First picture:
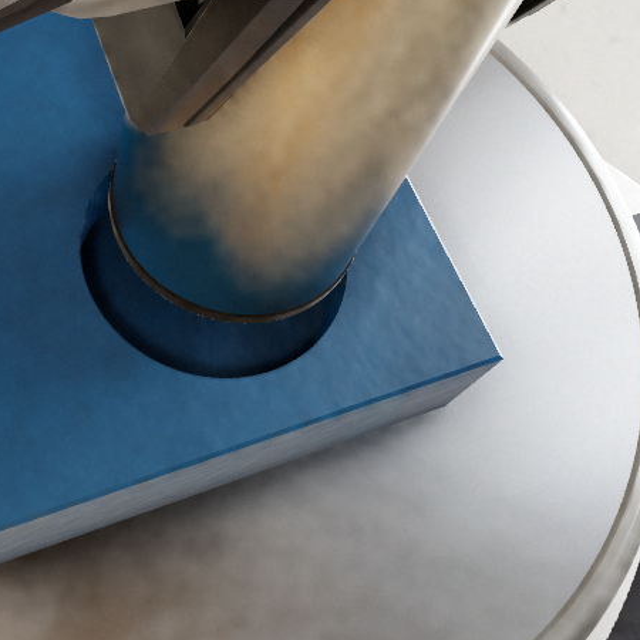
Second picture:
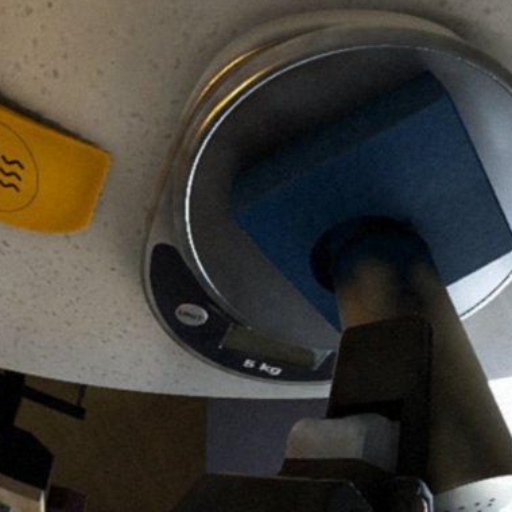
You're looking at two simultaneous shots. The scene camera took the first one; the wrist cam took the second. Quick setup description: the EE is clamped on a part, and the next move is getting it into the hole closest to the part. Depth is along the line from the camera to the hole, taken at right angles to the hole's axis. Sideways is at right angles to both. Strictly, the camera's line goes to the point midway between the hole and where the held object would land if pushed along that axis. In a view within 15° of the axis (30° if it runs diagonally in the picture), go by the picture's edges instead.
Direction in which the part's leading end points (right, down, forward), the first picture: [-0.14, 0.42, 0.89]
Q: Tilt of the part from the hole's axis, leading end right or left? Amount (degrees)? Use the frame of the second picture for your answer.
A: 0 degrees
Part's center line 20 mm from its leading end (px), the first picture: [270, 116]
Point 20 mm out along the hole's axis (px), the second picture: [375, 303]
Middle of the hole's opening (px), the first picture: [215, 250]
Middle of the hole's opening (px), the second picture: [364, 259]
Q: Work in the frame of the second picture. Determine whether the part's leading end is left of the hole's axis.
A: No
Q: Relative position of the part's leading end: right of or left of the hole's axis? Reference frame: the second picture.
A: Right
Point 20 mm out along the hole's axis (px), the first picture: [249, 166]
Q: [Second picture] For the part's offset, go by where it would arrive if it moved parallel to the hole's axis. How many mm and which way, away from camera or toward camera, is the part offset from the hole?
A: 2.5 mm away from the camera.
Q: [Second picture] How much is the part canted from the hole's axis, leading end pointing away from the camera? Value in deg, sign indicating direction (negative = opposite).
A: 1
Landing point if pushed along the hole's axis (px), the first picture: [230, 217]
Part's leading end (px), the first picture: [235, 207]
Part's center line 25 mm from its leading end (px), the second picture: [399, 323]
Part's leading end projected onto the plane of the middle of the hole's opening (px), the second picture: [379, 260]
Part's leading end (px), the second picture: [381, 266]
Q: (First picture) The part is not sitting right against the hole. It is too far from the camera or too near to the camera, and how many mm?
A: Too far from the camera, by 5.3 mm.
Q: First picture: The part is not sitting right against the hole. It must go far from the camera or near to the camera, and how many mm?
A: Near to the camera, by 5.3 mm.
